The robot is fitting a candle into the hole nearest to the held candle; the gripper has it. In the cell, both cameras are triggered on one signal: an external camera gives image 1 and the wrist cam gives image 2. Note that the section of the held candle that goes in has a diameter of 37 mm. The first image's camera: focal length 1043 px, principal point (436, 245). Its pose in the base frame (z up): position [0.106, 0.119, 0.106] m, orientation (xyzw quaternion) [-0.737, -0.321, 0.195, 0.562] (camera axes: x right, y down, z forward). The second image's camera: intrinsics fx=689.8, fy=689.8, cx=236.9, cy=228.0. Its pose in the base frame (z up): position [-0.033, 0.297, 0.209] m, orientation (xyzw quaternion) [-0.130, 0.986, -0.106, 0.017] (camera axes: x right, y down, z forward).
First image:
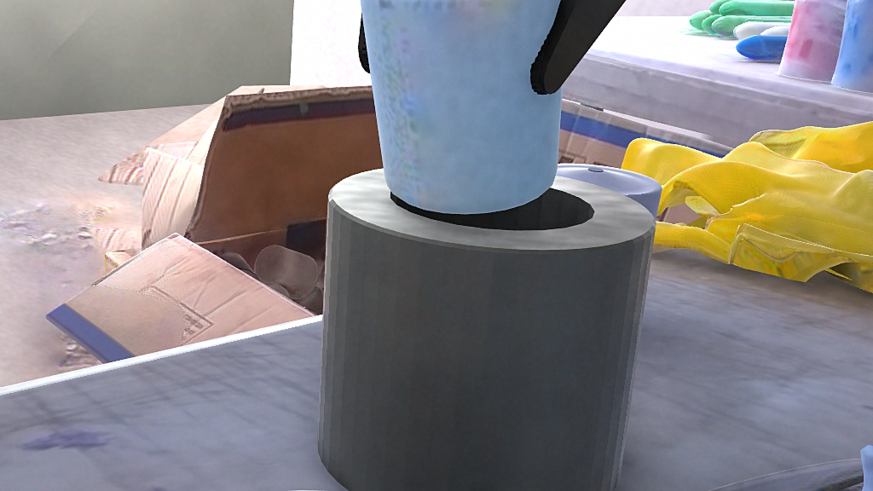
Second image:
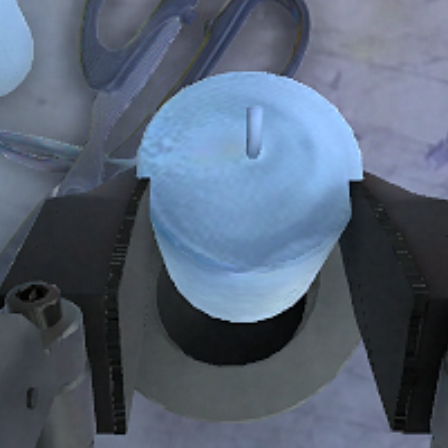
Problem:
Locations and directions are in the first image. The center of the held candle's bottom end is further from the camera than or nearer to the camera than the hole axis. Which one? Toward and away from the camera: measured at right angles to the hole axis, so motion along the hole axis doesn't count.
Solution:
Nearer
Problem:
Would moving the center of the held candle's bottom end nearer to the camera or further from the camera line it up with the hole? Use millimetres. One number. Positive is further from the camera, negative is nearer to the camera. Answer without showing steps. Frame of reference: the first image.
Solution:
+2.8
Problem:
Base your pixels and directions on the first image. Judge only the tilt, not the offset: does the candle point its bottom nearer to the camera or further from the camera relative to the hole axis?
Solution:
Further
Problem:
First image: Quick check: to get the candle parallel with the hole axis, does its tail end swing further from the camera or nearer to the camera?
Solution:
Further
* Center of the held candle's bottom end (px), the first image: (471, 182)
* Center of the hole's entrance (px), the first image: (491, 201)
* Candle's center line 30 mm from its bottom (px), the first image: (465, 32)
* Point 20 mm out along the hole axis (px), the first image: (501, 102)
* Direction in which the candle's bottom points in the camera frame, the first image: [0.05, 0.90, 0.43]
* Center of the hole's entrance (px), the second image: (229, 273)
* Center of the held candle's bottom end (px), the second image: (241, 251)
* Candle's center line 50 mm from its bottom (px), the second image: (253, 133)
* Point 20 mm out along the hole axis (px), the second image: (227, 258)
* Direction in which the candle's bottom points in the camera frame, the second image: [-0.03, 0.39, 0.92]
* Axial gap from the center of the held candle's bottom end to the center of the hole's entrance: 4.1 mm
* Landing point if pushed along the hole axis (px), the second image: (241, 254)
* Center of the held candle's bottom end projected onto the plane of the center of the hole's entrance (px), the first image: (469, 202)
